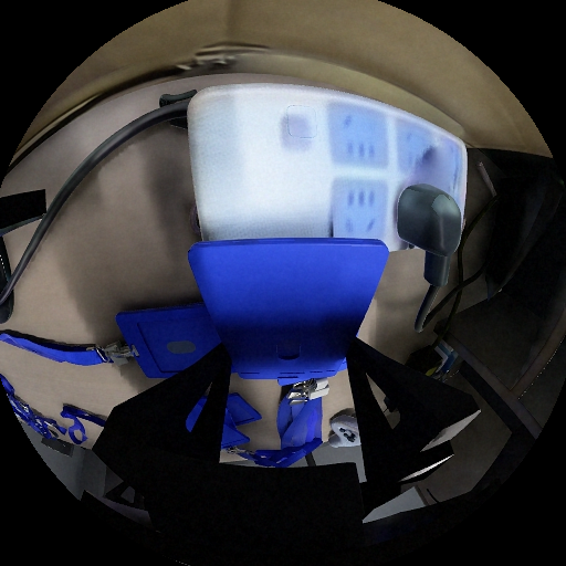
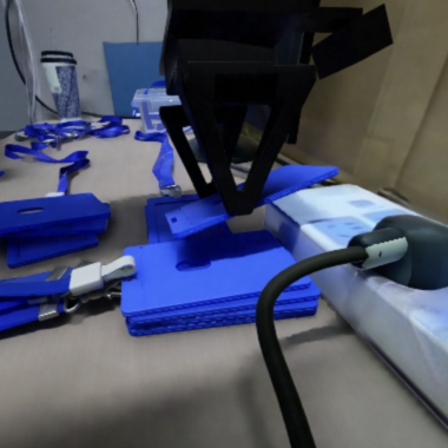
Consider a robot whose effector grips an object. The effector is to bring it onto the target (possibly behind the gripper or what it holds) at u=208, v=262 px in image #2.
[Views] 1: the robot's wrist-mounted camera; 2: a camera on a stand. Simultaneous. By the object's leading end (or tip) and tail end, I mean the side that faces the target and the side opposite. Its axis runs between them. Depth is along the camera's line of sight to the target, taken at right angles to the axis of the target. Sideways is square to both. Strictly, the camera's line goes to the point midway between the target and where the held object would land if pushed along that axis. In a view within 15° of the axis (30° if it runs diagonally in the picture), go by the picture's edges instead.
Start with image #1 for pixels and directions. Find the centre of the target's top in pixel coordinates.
(321, 334)
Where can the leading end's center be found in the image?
(288, 333)
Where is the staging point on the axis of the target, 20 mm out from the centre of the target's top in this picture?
(332, 353)
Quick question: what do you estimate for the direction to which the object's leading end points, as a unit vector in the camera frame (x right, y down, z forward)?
[-0.02, -0.68, 0.73]
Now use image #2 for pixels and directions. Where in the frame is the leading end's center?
(242, 199)
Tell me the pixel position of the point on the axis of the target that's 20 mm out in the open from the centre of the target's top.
(207, 235)
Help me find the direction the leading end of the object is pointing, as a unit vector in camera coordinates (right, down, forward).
[0.34, 0.88, 0.34]
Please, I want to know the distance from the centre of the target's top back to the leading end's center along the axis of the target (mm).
27.5
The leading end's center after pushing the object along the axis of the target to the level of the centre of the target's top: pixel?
(240, 233)
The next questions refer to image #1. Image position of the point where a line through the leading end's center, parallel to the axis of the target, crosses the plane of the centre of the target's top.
(276, 304)
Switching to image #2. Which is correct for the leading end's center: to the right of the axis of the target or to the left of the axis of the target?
Right
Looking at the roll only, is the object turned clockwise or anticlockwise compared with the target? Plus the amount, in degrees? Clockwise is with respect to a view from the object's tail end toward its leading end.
2° anticlockwise
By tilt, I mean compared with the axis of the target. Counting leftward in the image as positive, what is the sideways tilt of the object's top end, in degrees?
19°
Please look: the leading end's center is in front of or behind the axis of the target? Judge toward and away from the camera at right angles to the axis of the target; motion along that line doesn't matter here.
Behind
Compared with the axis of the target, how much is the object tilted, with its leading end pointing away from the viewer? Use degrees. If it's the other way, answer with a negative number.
-8
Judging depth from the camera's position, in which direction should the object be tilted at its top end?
Toward the camera's position
